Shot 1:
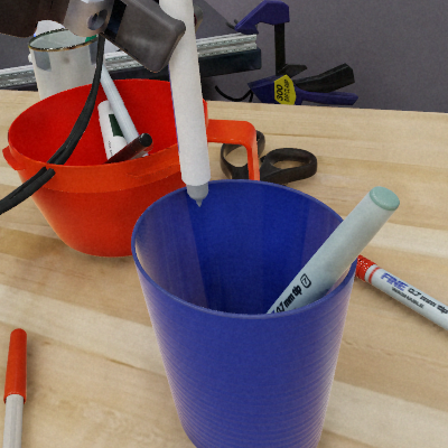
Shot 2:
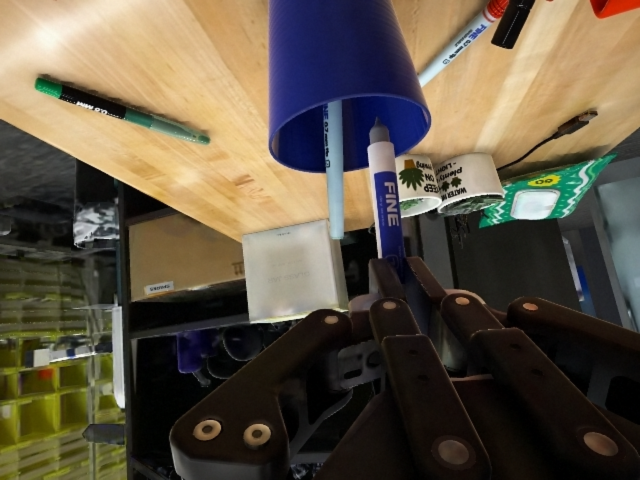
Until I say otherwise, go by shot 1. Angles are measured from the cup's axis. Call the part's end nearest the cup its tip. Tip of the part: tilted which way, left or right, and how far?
2° to the right

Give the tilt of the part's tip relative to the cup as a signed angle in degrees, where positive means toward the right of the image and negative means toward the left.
+2°

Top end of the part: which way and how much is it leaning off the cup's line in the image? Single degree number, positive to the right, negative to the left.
-2°

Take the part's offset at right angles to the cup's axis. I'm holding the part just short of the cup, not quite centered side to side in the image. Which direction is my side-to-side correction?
Rightward.

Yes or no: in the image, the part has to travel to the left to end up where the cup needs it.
No

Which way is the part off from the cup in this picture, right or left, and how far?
Left, 13.7 mm

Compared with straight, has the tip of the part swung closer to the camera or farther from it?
farther

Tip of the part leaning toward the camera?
No

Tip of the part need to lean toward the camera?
Yes

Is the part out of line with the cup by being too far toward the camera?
No

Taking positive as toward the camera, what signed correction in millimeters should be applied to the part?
+19.8 mm

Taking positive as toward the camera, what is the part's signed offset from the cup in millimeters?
-19.8 mm
